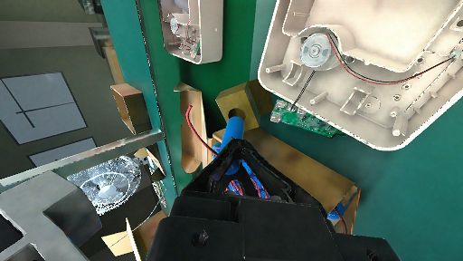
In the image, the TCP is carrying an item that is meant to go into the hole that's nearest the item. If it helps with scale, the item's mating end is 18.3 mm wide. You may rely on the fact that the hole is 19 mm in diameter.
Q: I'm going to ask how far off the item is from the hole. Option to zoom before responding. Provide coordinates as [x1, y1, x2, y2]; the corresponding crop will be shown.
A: [180, 60, 280, 160]
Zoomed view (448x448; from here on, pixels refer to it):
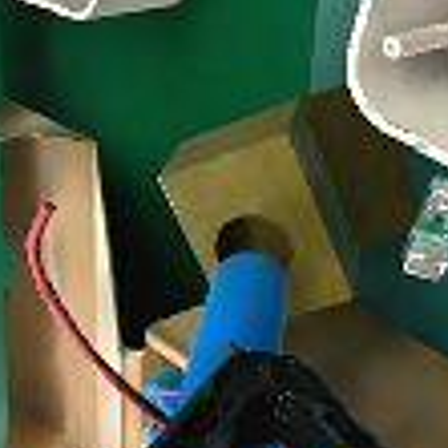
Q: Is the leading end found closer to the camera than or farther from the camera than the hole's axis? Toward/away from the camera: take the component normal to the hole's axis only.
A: Farther
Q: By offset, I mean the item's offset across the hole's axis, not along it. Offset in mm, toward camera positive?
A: -5.5 mm
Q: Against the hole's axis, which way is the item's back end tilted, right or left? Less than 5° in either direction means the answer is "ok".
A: ok
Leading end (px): (250, 284)
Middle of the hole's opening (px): (253, 250)
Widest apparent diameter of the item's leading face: 77 px
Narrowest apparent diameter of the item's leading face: 66 px
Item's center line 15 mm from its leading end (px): (243, 318)
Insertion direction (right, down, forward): [0.17, -0.53, 0.83]
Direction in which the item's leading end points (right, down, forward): [0.12, -0.53, 0.84]
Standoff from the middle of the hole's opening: 0.65 cm
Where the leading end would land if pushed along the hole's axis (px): (254, 271)
